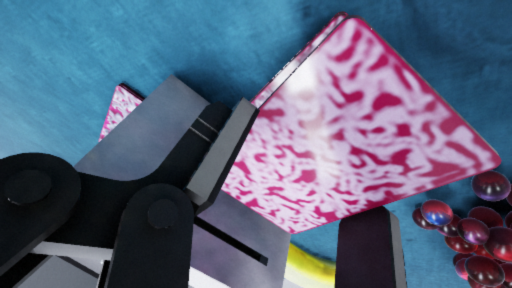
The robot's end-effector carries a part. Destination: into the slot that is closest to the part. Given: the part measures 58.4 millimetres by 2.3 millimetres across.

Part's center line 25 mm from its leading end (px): (278, 186)
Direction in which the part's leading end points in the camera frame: [-0.54, 0.47, 0.69]
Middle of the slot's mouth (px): (216, 232)
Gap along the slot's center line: 22 mm
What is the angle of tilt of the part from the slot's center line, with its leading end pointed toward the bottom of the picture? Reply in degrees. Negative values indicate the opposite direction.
1
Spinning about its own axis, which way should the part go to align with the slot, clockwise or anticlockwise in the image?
It should go anticlockwise.
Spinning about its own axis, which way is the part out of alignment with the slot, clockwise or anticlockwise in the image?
It's out clockwise.
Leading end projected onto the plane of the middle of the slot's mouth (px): (225, 215)
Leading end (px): (247, 204)
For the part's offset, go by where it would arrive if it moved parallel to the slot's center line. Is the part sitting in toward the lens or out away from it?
out
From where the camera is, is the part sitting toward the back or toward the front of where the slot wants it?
back
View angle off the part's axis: 36°
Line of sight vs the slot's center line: 31°
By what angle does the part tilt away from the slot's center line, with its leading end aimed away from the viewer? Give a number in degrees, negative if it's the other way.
3
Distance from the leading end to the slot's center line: 11 mm
